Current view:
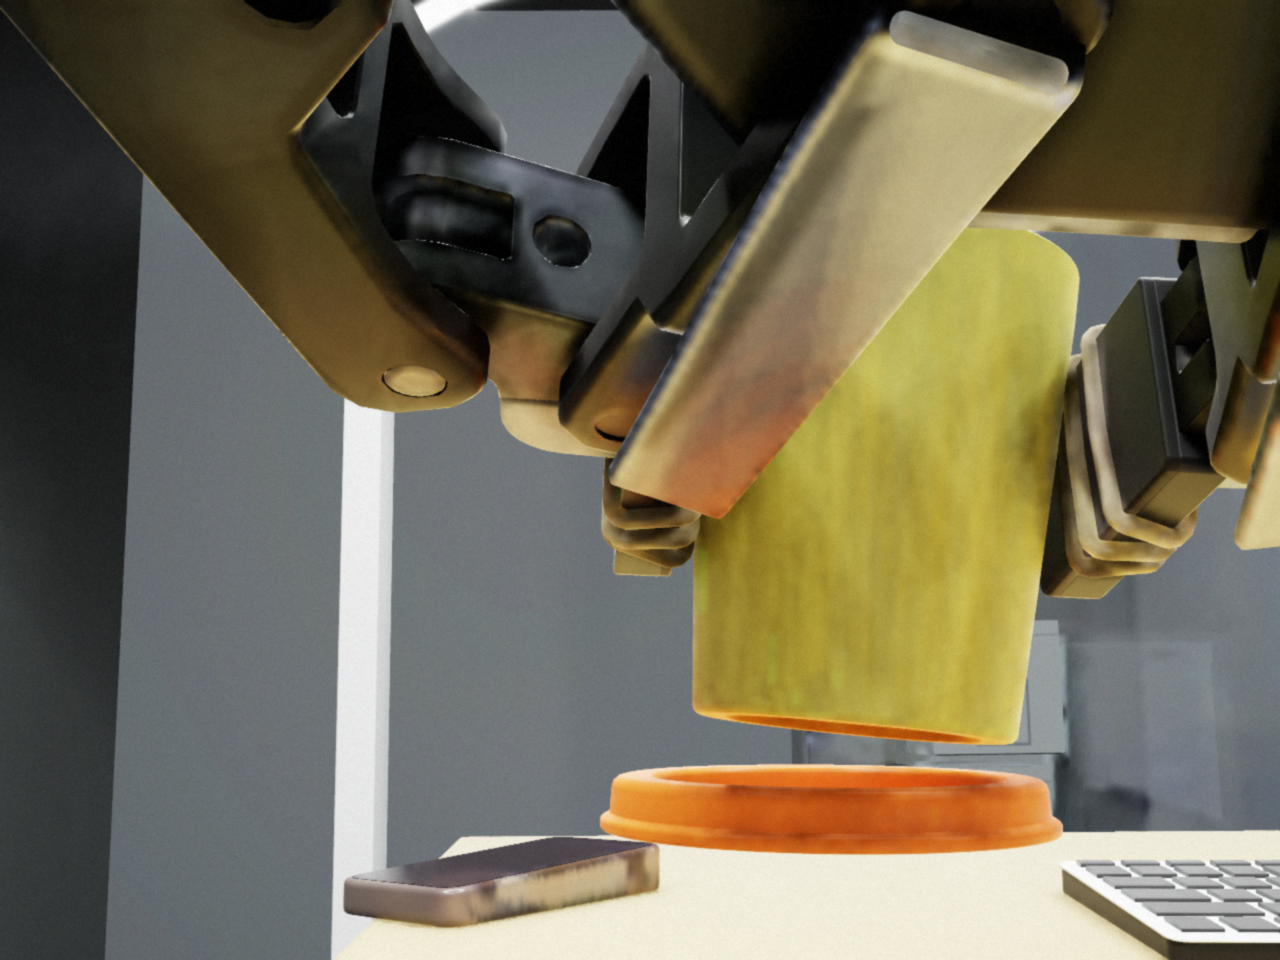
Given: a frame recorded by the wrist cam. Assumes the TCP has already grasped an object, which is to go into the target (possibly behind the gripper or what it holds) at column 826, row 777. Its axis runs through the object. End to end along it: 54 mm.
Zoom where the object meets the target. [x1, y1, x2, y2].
[410, 250, 1100, 940]
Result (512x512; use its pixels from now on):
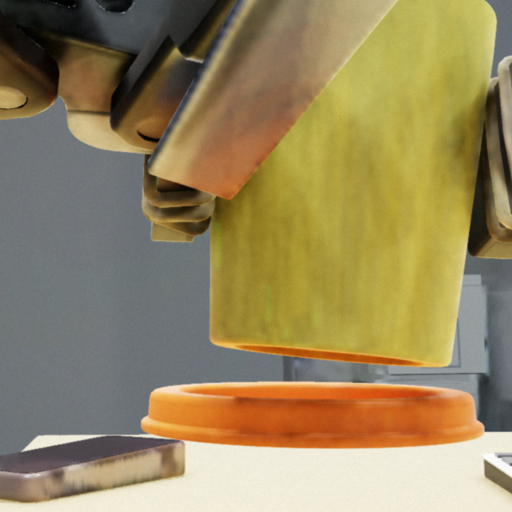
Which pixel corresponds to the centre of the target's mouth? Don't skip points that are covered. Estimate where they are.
(309, 391)
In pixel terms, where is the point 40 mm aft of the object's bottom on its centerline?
(345, 102)
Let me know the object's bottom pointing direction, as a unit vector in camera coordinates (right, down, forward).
[-0.10, 0.97, -0.20]
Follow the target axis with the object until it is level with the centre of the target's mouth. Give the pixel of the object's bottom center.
(328, 392)
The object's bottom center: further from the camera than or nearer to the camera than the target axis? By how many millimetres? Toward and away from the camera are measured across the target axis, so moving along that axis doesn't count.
Unclear from this view: probably between 10.0 mm nearer and 1.0 mm further. A closer look or another angle would help.
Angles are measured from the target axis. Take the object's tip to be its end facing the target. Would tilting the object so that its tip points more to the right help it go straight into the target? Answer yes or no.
yes
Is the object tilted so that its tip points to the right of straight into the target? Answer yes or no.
no
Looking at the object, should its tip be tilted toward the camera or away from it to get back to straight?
away
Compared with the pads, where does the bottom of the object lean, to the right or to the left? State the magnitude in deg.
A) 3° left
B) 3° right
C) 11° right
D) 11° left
A
